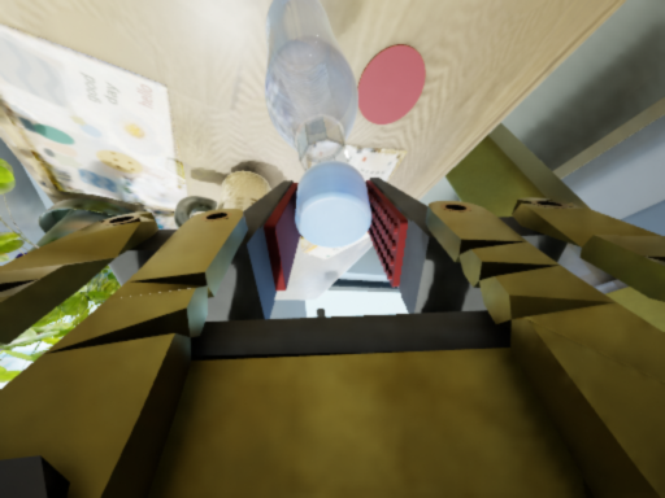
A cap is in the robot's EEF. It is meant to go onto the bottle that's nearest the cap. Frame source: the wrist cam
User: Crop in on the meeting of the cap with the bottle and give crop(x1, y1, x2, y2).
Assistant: crop(250, 110, 430, 290)
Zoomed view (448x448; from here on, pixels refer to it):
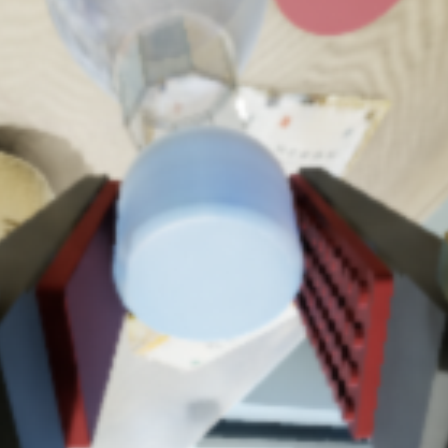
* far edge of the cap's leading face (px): [216, 264]
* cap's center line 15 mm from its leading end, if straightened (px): [217, 263]
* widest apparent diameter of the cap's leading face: 170 px
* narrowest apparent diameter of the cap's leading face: 143 px

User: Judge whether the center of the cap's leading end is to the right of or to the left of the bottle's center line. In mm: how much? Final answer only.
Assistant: right, 0.3 mm
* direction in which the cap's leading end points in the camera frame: [-0.04, -0.77, 0.63]
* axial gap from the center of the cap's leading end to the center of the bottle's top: 22.6 mm
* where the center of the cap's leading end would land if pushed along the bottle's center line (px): [189, 127]

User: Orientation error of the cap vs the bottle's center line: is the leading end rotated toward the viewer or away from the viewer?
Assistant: away

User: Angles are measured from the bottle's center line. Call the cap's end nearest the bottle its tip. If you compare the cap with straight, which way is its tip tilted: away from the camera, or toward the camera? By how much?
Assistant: Away from the camera, 8.5 degrees
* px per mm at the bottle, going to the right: 4.8
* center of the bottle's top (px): [187, 126]
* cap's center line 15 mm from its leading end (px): [207, 255]
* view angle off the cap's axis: 35.8 degrees

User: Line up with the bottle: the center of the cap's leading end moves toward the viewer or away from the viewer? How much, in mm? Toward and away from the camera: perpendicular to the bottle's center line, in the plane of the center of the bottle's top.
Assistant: toward, 0.2 mm
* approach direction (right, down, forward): [-0.15, -0.84, 0.52]
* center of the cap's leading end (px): [204, 202]
